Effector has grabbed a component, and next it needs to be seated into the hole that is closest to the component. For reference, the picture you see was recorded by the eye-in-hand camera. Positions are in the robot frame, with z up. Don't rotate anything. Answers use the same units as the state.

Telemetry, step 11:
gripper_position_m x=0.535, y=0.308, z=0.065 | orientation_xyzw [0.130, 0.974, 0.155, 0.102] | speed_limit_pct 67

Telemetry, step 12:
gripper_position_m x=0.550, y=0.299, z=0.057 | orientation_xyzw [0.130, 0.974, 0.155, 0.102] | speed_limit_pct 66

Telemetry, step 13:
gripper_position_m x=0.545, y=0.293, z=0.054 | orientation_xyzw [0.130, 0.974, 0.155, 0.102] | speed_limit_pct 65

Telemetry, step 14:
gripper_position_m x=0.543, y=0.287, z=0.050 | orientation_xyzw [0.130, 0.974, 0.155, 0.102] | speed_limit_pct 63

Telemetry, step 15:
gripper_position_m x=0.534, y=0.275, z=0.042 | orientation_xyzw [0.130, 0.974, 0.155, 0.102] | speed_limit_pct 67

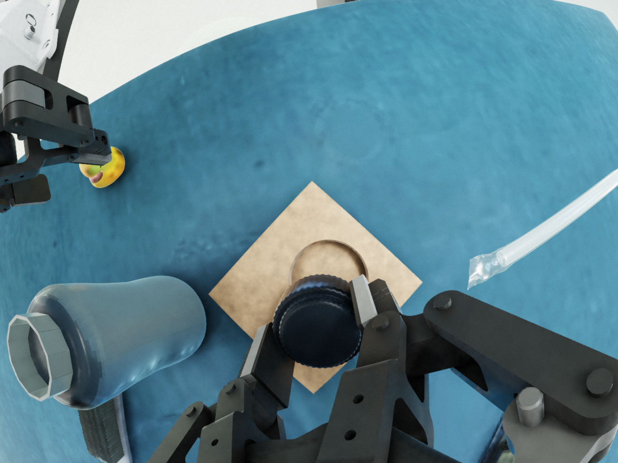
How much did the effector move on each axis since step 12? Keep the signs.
x=-0.016, y=-0.024, z=-0.015
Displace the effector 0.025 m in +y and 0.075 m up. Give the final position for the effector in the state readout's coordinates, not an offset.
x=0.534, y=0.300, z=0.117
